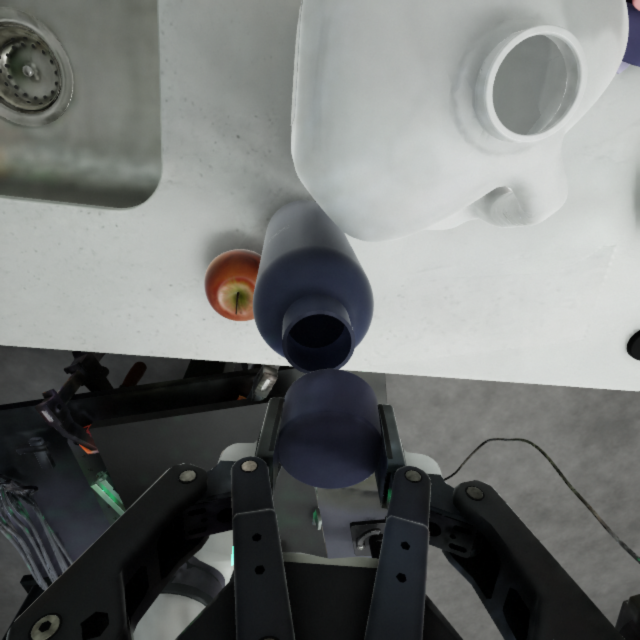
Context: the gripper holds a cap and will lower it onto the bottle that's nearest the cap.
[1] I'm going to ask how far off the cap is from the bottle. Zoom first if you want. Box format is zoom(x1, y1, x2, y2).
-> zoom(260, 270, 470, 480)
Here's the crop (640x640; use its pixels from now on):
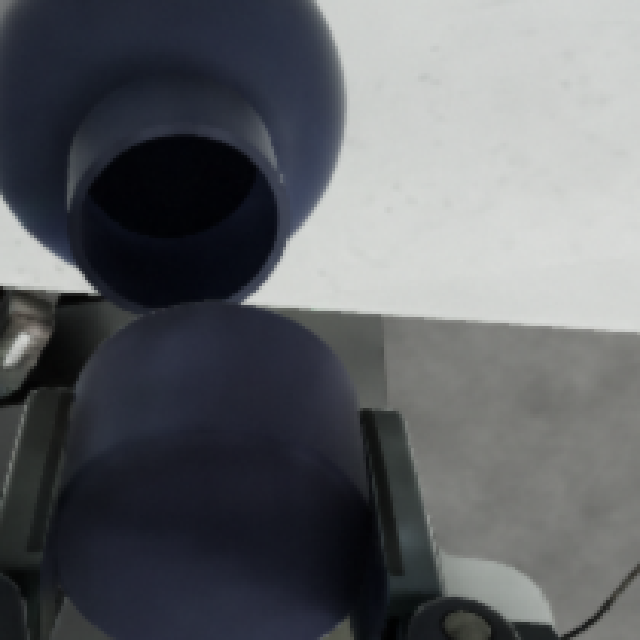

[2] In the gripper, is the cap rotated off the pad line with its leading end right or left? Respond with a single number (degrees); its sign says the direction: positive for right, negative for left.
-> 0

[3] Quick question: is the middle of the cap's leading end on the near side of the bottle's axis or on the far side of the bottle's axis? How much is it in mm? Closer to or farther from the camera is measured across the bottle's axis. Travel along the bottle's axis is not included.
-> 16 mm to the far side

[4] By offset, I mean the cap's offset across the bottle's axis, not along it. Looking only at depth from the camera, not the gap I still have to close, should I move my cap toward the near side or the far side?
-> Toward the near side.

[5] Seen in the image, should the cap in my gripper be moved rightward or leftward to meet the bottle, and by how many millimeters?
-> Leftward, 1 mm

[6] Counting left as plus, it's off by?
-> -1 mm

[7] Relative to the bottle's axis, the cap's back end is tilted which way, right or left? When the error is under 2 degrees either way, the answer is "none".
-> left

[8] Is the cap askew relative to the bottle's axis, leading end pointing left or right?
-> right

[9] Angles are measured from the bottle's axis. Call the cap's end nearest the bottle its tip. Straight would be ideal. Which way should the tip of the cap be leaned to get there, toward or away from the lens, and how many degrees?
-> Away from the lens, 2°
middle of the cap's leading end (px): [215, 416]
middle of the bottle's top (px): [179, 225]
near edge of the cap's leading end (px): [197, 297]
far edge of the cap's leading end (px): [231, 523]
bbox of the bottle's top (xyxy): [67, 123, 290, 320]
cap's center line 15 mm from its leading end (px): [213, 488]
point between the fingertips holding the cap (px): [213, 452]
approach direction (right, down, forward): [-0.07, -0.42, 0.90]
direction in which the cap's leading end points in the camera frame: [0.04, -0.47, 0.88]
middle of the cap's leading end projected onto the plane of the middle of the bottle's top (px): [199, 309]
